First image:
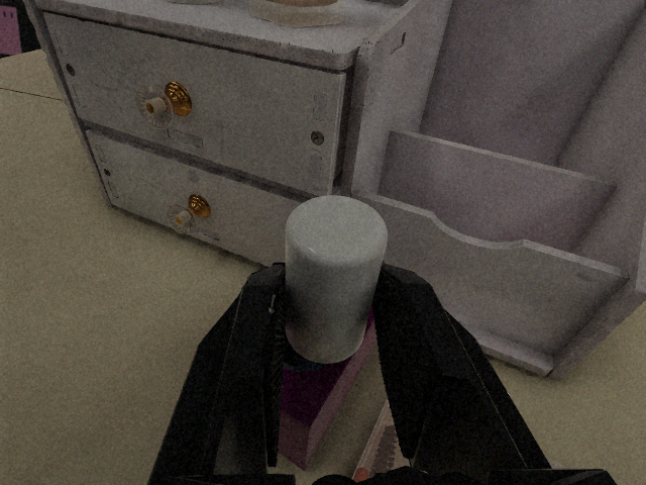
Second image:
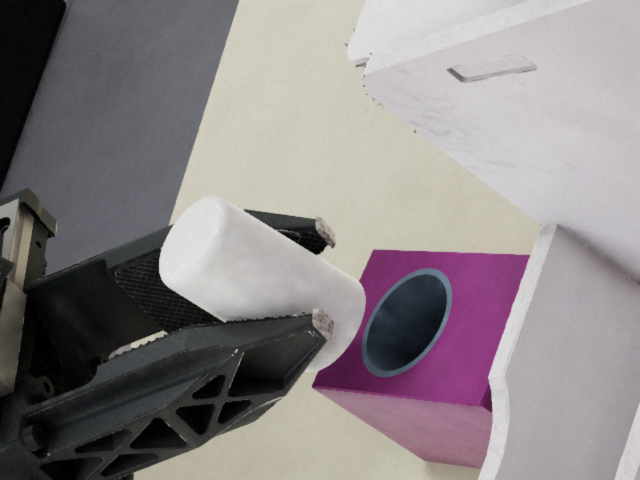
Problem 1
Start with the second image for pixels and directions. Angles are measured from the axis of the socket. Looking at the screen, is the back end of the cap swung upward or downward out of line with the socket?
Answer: downward

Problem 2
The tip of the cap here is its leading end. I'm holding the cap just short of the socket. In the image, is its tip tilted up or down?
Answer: Up

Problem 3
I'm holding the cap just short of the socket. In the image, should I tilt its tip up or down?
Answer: Down

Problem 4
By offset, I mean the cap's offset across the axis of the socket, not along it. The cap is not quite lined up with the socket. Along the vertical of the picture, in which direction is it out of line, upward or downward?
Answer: Downward

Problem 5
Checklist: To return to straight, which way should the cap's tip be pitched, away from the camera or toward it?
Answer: The tip should be pitched 2.4° away from the camera.

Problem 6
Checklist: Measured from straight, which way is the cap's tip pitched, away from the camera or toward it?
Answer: The tip is pitched 2.4° toward the camera.

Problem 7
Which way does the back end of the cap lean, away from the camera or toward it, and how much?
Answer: Away from the camera, 2.4 degrees.

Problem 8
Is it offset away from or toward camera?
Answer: Away
